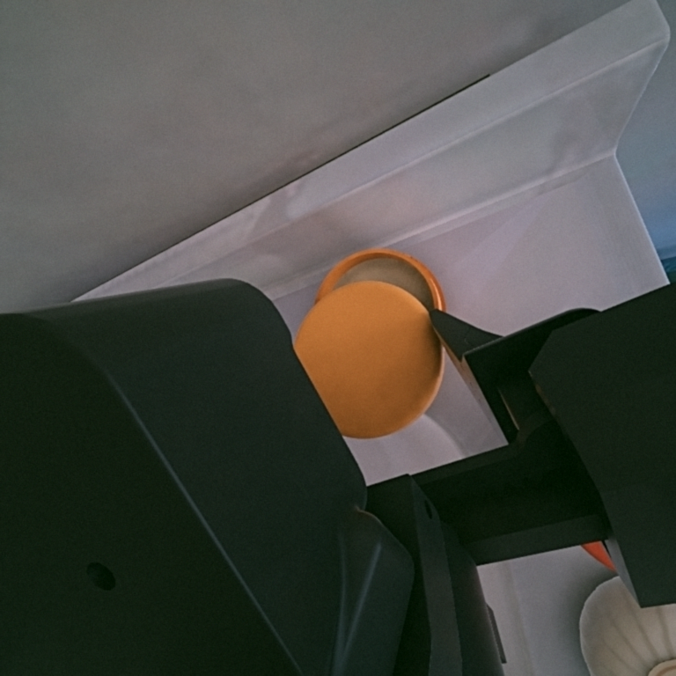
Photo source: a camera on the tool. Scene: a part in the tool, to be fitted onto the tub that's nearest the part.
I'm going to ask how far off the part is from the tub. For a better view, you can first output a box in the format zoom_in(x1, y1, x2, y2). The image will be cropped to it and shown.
zoom_in(120, 160, 530, 570)
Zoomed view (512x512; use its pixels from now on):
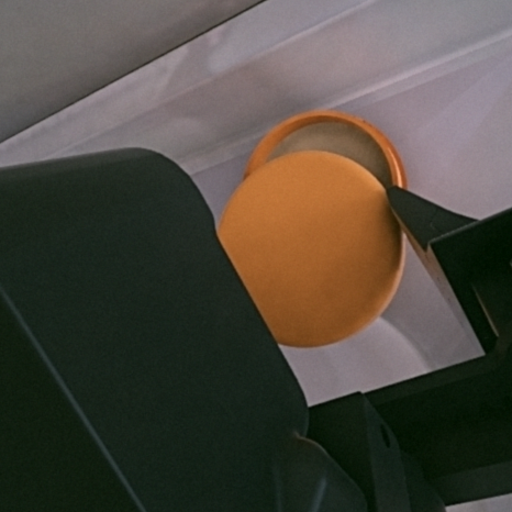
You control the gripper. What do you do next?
Tilt the part's tail end 6° toward the bottom of the picture and 3° nearer to the camera, pivoting on its leading end. Shift the part 22.8 mm toward the top of the picture and 5.8 mm further from the camera. Then push it straight on.
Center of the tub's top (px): (313, 191)
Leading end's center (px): (308, 248)
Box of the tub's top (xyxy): [241, 110, 398, 273]
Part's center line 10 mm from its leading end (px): (298, 245)
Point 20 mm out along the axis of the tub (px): (296, 184)
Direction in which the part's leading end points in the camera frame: [0.43, 0.19, 0.88]
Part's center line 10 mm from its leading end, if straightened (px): (299, 248)
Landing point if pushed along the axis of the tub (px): (314, 249)
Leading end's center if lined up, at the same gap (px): (308, 188)
